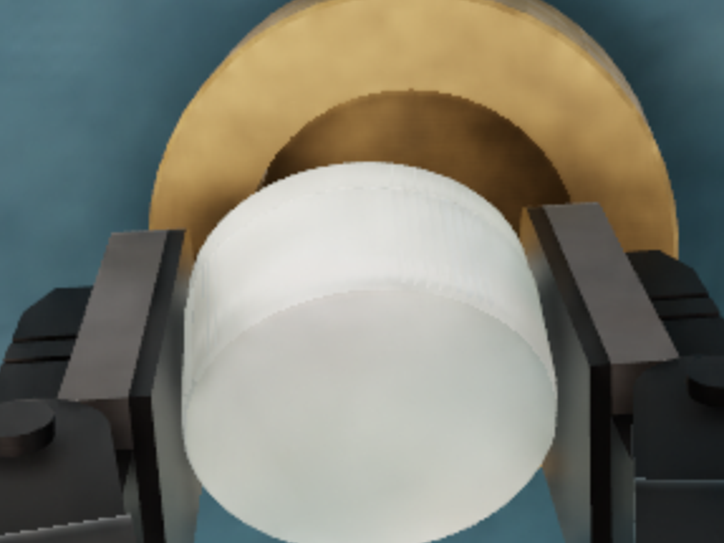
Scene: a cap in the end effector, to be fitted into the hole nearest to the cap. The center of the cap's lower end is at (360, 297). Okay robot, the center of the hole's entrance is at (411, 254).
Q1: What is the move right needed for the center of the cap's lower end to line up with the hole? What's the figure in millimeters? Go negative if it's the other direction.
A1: 3.9
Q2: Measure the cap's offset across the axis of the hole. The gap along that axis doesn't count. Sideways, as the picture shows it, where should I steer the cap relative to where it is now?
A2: Further right
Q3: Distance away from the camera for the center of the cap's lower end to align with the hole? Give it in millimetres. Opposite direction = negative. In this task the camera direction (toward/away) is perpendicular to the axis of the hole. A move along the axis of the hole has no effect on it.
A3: -0.8
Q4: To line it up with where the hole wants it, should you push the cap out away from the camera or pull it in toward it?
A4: Pull in
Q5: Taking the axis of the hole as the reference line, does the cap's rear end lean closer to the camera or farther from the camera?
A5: Farther
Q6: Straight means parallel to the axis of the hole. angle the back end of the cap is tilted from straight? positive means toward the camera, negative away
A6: -22°
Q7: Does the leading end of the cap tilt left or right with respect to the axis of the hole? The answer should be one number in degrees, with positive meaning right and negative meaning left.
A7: -11
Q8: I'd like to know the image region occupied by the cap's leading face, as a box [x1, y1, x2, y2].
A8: [188, 160, 528, 418]
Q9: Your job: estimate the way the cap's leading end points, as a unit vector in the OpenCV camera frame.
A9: [-0.09, -0.61, 0.79]
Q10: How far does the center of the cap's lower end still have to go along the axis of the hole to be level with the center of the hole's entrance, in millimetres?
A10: 13.1 mm
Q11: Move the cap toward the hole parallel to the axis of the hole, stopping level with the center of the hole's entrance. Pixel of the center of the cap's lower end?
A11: (370, 254)
